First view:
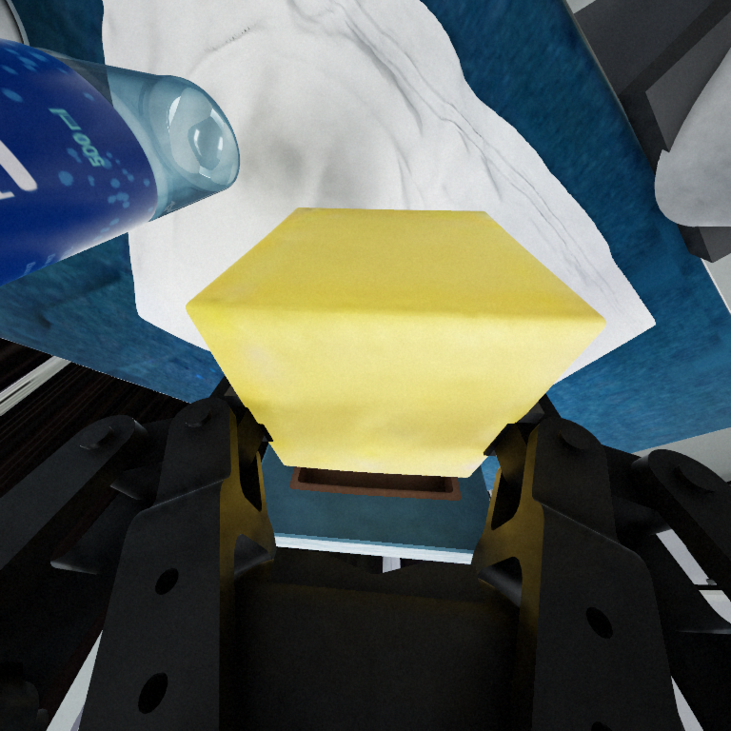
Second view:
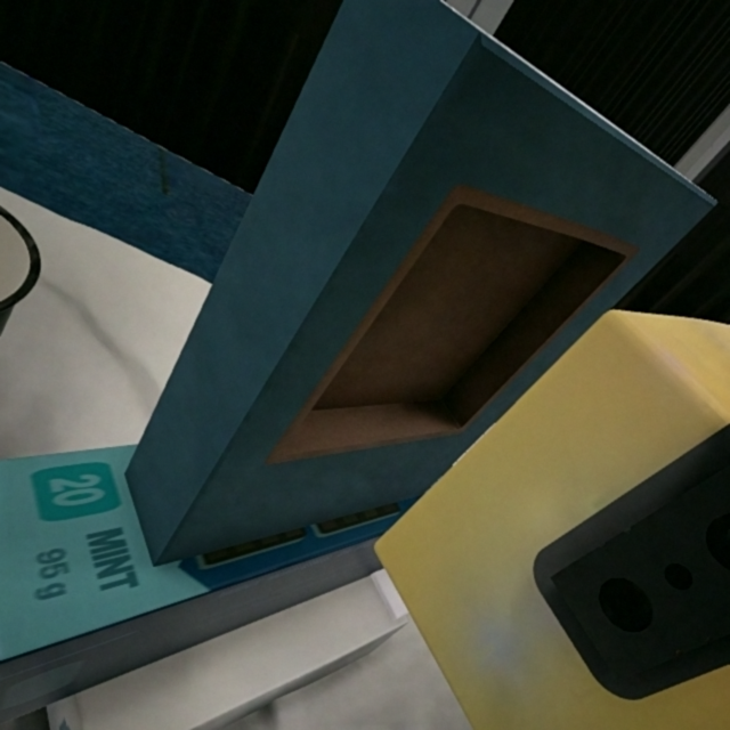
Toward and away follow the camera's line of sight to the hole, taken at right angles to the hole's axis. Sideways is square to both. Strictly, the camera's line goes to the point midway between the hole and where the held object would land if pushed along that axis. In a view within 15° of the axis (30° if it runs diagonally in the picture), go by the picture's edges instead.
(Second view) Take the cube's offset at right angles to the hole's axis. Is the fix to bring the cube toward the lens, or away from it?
Away from the lens, 3.0 mm.
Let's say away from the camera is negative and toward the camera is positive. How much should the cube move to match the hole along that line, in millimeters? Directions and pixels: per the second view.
-3.0 mm
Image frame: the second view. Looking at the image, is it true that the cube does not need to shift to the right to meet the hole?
Yes
